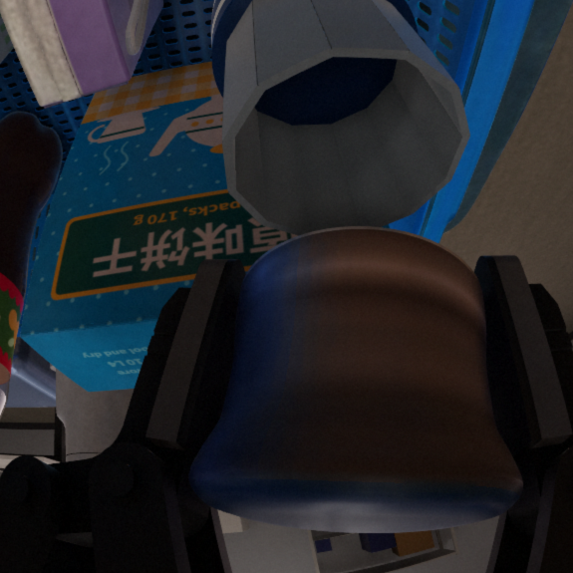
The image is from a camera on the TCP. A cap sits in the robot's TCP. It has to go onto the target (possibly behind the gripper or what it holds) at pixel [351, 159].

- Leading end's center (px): (361,316)
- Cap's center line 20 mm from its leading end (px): (358,414)
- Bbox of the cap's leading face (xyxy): [239, 226, 482, 372]
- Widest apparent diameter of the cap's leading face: 243 px
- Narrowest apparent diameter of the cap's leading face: 145 px
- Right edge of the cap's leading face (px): (483,304)
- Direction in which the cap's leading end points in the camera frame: [0.05, -0.74, 0.67]
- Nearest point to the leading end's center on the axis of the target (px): (373,230)
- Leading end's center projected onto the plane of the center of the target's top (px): (346,255)
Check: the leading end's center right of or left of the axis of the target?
Left
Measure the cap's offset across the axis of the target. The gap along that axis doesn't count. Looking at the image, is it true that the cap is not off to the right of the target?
Yes
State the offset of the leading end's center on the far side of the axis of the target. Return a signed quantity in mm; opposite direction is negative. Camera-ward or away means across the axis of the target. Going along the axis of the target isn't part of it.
+26.2
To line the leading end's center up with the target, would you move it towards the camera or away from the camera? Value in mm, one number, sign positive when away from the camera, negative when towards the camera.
-26.2
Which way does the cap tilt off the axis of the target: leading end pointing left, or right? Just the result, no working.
Right
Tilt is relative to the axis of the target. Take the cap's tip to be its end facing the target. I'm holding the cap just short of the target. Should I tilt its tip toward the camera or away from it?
Toward the camera.
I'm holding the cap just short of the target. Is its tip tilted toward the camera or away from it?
Away from the camera.
